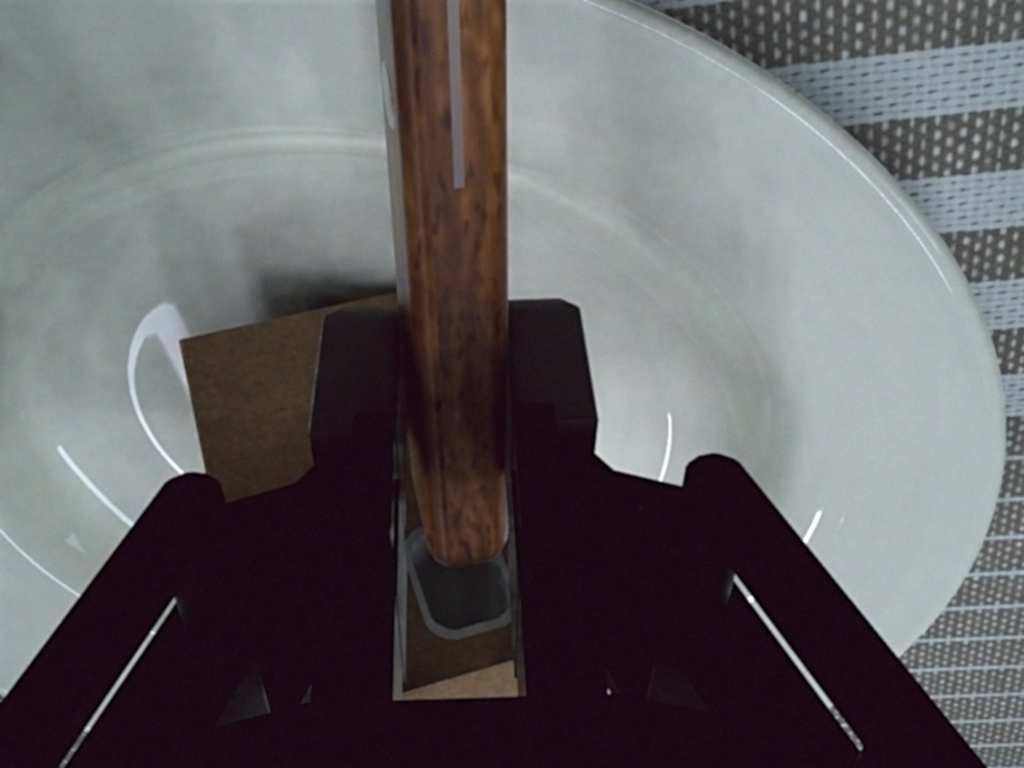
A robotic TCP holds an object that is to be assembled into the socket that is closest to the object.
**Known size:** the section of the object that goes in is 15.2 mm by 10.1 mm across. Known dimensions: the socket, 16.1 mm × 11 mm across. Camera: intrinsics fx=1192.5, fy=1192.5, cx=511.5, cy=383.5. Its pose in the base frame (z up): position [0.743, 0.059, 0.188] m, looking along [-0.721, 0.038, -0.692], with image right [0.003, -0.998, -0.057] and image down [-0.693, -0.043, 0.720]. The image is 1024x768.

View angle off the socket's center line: 35°
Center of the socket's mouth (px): (459, 575)
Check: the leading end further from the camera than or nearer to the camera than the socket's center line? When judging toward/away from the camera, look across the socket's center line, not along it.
Nearer
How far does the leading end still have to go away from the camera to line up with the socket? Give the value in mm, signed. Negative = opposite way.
2
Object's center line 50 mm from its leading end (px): (448, 210)
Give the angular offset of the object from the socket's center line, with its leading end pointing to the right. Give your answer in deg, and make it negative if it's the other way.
0
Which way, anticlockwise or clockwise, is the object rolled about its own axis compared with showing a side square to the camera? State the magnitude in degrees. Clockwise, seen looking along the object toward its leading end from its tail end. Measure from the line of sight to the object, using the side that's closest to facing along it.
Anticlockwise, 10°
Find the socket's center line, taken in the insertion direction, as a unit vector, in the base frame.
[-1.00, 0.00, 0.00]
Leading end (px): (460, 526)
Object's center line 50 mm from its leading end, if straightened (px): (445, 208)
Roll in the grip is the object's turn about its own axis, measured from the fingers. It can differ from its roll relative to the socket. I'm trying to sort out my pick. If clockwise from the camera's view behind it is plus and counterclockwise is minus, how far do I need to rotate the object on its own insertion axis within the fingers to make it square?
10°
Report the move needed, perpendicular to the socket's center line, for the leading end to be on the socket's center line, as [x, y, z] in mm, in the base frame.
[0.0, 0.6, -1.9]
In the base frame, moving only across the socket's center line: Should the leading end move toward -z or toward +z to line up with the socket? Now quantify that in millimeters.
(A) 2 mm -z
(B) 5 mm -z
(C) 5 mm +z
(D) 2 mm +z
A
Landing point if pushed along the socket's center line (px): (463, 587)
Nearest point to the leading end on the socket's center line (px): (456, 514)
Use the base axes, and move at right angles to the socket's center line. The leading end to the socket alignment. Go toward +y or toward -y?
+y
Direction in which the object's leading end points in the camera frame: [-0.01, 0.69, 0.73]
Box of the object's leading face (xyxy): [421, 482, 500, 572]
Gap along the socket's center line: 13 mm
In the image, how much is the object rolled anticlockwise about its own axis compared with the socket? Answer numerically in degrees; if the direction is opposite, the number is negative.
-5
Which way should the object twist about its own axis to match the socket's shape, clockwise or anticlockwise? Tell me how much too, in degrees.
Anticlockwise, 5°
